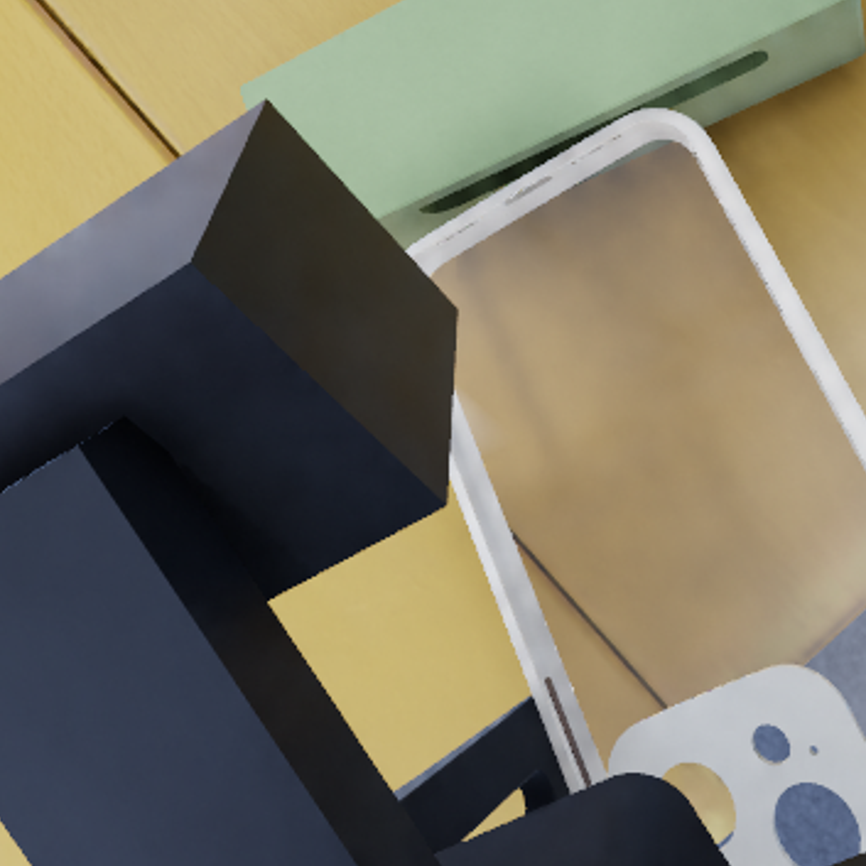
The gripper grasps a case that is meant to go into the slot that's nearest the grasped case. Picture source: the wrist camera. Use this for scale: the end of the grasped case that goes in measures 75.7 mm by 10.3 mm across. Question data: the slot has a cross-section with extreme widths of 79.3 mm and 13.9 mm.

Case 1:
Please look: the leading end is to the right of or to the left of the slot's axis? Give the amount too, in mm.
16 mm left

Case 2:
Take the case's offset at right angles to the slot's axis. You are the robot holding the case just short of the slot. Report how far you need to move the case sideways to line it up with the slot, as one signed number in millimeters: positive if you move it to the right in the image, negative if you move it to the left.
+16 mm

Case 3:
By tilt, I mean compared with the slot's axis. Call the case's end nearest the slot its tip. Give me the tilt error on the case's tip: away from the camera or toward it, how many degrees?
Away from the camera, 11.2°

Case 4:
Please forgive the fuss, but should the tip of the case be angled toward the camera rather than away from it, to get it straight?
Yes

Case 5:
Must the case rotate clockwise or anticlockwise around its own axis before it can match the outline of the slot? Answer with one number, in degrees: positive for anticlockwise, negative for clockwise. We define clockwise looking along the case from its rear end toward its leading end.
-0.2

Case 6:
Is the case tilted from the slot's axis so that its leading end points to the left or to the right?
left

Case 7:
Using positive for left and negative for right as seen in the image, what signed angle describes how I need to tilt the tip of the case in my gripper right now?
-3.7°

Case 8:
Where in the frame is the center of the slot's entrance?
(589,137)

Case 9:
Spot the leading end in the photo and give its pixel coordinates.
(522,182)

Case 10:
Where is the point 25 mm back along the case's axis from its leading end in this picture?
(571,288)

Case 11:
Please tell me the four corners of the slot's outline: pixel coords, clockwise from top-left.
(413,211), (763,47), (771,61), (441,214)

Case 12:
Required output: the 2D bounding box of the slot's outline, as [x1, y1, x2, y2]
[413, 47, 771, 214]

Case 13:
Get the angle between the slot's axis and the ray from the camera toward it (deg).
77.2

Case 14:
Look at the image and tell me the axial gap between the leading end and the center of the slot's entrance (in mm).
4

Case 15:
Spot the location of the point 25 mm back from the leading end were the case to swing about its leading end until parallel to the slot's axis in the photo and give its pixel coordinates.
(566,295)

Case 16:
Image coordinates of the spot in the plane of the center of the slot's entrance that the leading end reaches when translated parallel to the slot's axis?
(516,165)
